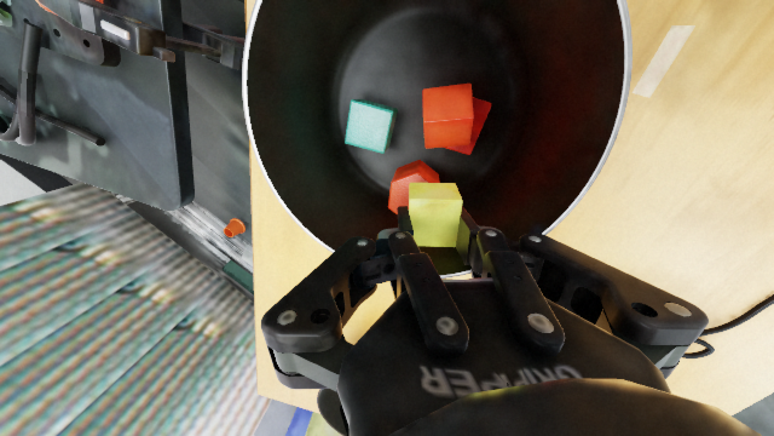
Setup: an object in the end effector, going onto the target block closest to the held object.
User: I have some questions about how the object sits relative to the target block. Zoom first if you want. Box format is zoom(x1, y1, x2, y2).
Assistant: zoom(320, 90, 500, 270)
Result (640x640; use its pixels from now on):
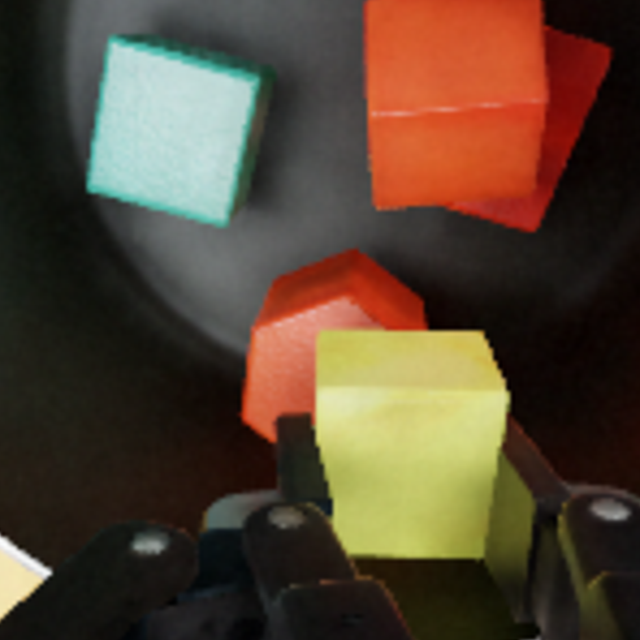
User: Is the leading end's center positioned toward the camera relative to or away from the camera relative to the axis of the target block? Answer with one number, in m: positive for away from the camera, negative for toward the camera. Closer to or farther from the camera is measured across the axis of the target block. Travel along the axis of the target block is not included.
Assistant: -0.003
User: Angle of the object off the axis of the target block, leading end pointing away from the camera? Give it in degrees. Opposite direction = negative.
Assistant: -2.4
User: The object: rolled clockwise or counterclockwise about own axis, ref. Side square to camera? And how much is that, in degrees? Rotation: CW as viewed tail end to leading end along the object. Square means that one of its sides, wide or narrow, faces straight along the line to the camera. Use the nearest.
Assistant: clockwise, 11.6°
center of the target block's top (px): (331, 389)
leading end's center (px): (394, 407)
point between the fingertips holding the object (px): (390, 457)
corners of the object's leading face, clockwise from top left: (317, 326), (483, 328), (464, 481), (313, 477)
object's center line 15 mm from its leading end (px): (399, 443)
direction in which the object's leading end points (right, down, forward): [0.08, -0.49, 0.87]
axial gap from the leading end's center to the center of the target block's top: 0.013 m
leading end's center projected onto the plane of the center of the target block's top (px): (393, 382)
